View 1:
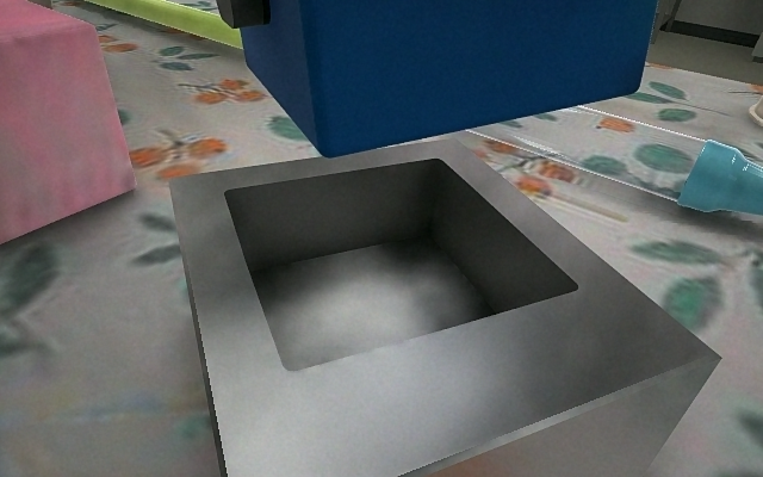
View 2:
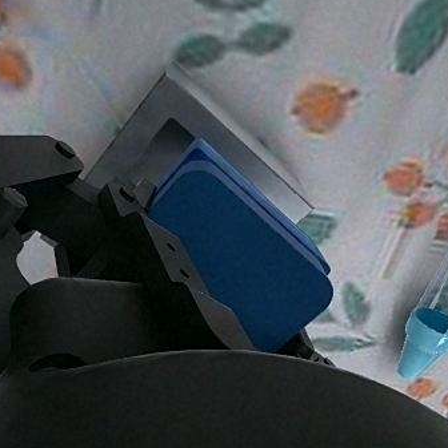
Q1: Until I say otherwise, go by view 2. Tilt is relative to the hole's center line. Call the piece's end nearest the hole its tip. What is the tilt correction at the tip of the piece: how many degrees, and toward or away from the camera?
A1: 6° toward the camera
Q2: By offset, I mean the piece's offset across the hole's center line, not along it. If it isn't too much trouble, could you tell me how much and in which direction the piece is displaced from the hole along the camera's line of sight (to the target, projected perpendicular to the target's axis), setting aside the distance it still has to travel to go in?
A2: 0.9 mm toward the camera
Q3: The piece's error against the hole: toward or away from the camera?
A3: Toward
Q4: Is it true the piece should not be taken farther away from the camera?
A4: No
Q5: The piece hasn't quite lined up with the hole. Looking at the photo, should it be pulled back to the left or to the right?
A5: It should be pulled back to the left.
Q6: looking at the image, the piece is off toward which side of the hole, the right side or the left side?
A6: the right side
